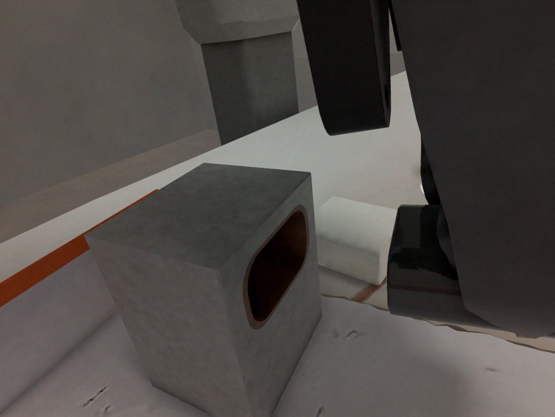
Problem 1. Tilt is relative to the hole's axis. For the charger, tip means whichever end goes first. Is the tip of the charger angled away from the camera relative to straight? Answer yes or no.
no
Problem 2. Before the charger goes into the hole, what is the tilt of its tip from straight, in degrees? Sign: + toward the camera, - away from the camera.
+1.8°
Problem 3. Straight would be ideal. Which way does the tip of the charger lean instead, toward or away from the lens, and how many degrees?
Toward the lens, 1.8°
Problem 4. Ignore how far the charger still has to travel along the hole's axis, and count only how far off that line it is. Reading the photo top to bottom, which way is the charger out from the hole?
Toward the top
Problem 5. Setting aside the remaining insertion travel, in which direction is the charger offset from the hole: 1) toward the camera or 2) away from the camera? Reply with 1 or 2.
2
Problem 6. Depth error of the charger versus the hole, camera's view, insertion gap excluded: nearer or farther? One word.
farther
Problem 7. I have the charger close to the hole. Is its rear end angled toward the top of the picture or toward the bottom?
Top
